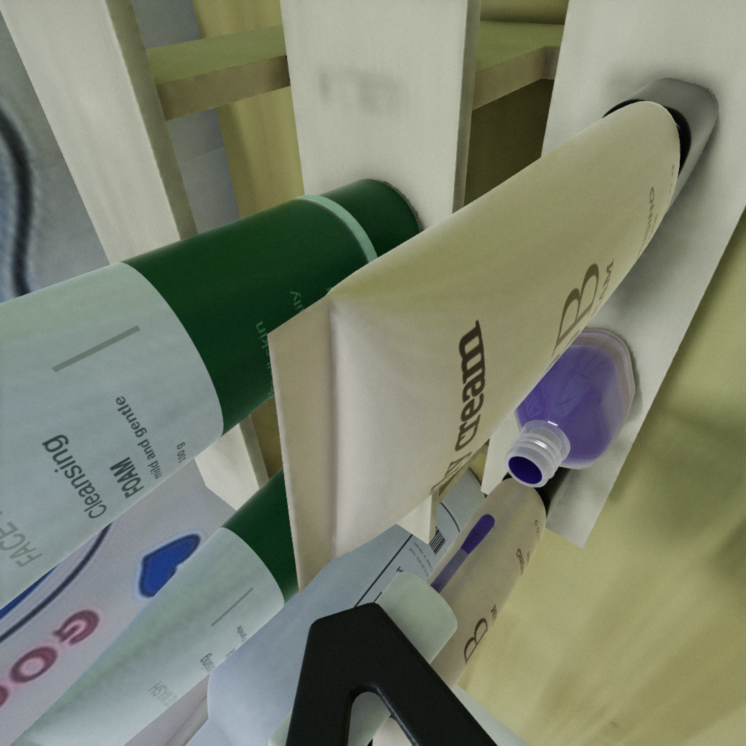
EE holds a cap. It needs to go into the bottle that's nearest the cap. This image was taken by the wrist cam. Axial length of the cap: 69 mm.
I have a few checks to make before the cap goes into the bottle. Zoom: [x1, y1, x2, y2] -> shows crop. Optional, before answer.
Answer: [360, 390, 580, 610]
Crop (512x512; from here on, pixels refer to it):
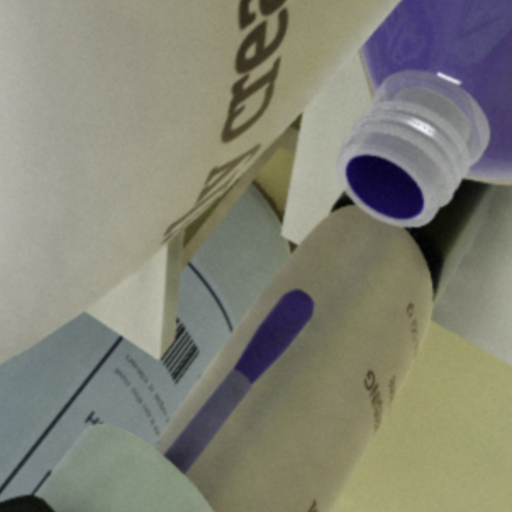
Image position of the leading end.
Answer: (303, 298)
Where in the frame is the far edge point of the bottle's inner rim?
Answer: (369, 208)
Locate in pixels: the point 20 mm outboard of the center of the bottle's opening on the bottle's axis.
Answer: (296, 315)
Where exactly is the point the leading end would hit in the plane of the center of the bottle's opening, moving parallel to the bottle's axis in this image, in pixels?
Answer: (355, 222)
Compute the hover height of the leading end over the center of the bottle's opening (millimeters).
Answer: 12.7 mm
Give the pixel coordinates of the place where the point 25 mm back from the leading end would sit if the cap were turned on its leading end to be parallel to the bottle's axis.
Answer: (180, 477)
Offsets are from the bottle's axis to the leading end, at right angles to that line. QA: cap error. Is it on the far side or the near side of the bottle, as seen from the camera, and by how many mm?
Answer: Far side, 8.3 mm
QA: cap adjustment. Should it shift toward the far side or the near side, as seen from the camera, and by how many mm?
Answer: Near side, 8.3 mm
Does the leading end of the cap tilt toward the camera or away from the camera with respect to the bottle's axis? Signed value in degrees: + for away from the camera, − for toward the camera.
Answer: -1
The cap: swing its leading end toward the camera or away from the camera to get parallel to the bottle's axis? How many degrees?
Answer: Away, 1°
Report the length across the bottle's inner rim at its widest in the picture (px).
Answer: 86 px
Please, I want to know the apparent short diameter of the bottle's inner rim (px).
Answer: 50 px
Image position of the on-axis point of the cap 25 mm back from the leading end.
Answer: (170, 470)
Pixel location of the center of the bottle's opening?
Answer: (383, 188)
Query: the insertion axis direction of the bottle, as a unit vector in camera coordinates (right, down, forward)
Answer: [0.62, -0.54, 0.57]
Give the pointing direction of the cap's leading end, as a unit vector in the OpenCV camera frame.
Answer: [0.66, -0.52, 0.55]
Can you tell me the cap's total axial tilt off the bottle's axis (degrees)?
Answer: 3°
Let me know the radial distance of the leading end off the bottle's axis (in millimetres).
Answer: 8.3 mm
